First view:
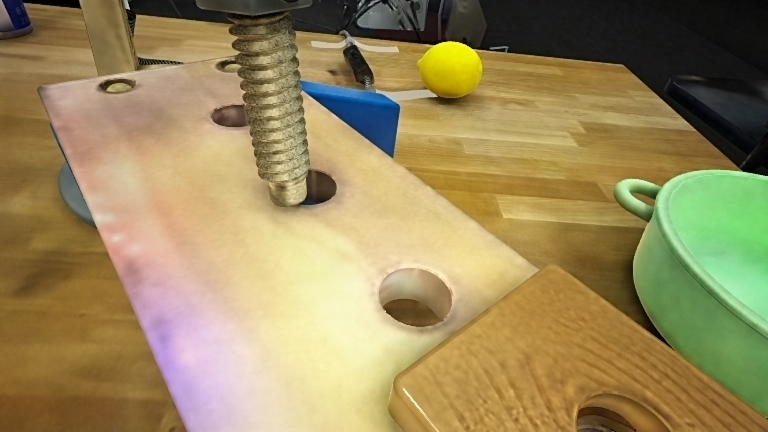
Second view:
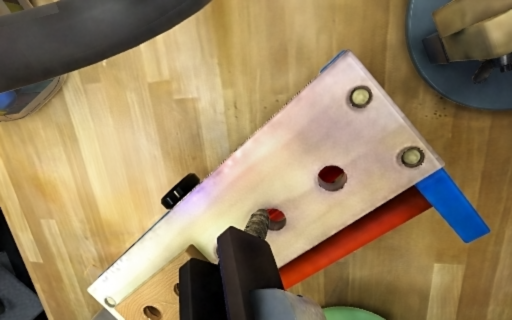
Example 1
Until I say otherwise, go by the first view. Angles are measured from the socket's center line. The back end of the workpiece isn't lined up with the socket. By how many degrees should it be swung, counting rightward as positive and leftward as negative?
+4°
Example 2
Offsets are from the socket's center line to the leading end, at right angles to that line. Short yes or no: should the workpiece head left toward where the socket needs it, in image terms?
No
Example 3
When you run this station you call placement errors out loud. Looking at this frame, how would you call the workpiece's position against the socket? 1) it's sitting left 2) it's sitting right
1
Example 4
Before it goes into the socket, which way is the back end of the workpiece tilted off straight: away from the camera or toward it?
The back end is tilted 2° away from the camera.
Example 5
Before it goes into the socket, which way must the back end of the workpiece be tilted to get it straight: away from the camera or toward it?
The back end must be tilted 2° toward the camera.
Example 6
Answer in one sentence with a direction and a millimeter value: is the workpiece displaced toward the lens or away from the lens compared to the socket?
It is displaced 5.4 mm toward the lens.
